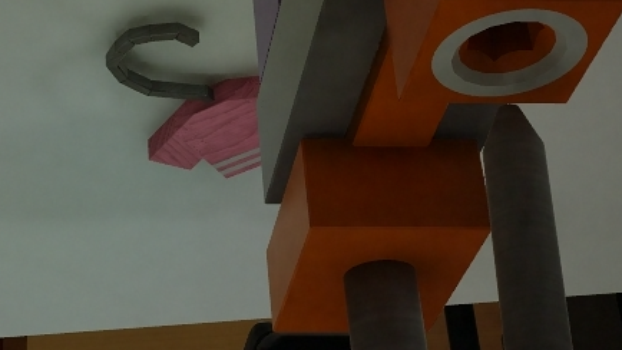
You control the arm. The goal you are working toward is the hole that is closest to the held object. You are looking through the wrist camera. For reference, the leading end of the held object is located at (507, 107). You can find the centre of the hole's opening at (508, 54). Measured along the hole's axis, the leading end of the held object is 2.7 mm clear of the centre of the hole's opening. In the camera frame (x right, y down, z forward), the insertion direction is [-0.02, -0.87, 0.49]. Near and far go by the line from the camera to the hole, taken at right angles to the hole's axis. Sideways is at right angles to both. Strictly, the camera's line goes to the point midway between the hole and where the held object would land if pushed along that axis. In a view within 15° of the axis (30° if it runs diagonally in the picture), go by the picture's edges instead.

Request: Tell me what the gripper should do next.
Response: Swing the held object's back end 3 degrees right, pivoting on its leading end. Move the held object 1 mm right and 5 mm toward the camera. Then guide it straight in.
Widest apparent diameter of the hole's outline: 107 px
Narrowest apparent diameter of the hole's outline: 55 px
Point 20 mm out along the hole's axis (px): (544, 234)
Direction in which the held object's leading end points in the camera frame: [0.04, -0.87, 0.49]
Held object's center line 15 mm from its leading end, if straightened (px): (533, 239)
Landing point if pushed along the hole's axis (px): (503, 84)
